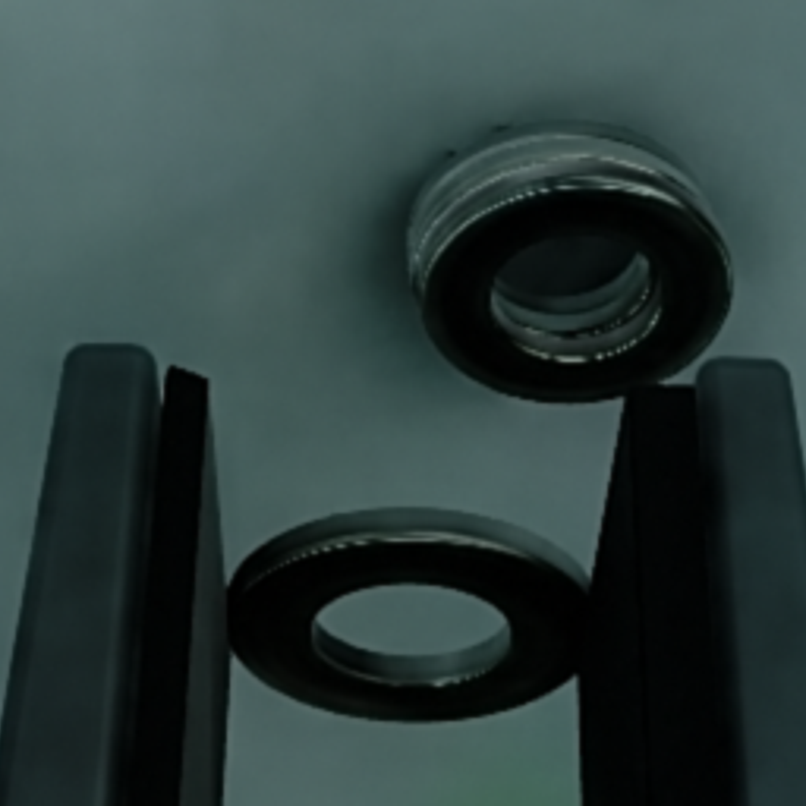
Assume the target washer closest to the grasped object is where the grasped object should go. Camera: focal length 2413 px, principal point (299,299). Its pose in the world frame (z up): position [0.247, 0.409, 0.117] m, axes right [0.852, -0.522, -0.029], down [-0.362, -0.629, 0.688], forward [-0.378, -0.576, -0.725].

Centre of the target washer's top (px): (575,299)
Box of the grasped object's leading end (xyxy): [226, 504, 596, 693]
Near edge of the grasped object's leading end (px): (400,504)
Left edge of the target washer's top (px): (416,306)
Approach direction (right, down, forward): [0.03, -0.69, 0.73]
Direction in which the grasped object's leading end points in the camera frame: [0.04, -0.79, 0.61]
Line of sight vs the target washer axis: 44°
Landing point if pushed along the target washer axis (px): (409,253)
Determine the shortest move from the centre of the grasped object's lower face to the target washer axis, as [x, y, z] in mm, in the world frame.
[7.0, -8.6, 0.0]
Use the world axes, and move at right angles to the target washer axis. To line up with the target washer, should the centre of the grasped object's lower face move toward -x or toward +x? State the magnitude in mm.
+x, 7.0 mm
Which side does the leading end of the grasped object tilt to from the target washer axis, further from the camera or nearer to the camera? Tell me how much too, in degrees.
Nearer, 9°
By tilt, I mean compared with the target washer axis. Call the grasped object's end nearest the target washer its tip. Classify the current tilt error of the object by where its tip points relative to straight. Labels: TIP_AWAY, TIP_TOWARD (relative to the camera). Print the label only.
TIP_TOWARD
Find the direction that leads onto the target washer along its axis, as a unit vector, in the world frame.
[0.00, 0.00, -1.00]
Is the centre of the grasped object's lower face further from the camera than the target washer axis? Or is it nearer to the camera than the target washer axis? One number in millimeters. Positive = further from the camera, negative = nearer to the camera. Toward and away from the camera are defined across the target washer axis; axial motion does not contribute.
-4.5
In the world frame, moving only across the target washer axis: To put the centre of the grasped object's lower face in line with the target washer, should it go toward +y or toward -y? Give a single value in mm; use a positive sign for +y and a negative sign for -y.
-8.6
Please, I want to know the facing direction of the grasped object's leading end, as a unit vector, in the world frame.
[0.09, 0.13, -0.99]
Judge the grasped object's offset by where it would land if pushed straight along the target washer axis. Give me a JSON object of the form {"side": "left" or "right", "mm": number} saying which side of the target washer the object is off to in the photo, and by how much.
{"side": "left", "mm": 10.1}
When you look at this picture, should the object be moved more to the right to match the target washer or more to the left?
right
